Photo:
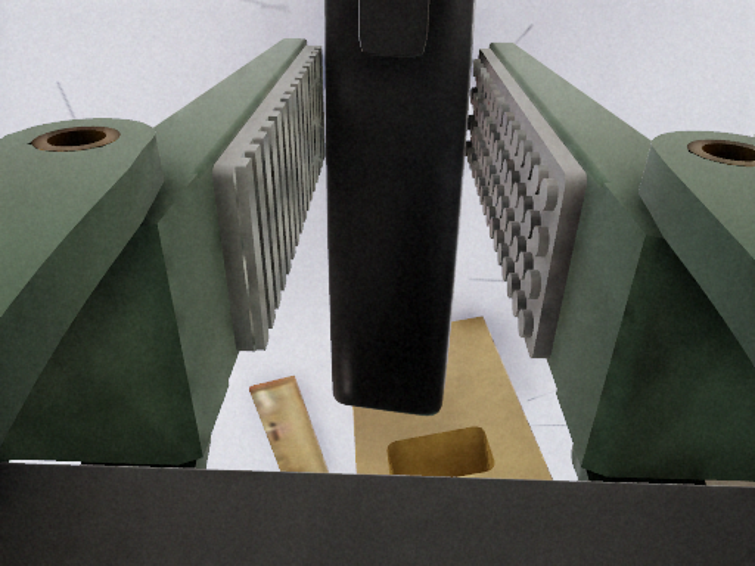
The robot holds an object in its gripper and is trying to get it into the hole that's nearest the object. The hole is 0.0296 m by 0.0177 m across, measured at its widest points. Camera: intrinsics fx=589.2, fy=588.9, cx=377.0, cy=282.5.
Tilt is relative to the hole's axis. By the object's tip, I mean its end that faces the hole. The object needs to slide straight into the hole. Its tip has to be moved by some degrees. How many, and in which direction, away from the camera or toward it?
2 degrees, toward the camera.

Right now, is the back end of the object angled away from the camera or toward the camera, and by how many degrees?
Toward the camera, 2 degrees

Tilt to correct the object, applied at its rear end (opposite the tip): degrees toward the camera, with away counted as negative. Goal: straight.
-2°

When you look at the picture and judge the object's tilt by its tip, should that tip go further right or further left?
The tip should go further right.

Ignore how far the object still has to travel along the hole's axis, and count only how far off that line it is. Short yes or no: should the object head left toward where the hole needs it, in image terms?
No

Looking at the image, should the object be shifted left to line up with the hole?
No

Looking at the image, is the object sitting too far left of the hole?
Yes

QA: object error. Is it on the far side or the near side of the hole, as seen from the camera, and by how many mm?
Far side, 1.6 mm

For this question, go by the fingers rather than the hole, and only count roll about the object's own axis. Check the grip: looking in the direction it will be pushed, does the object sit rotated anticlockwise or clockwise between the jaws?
It sits rotated clockwise between the jaws.

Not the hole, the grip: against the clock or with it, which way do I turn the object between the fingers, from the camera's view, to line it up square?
against

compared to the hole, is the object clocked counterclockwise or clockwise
clockwise
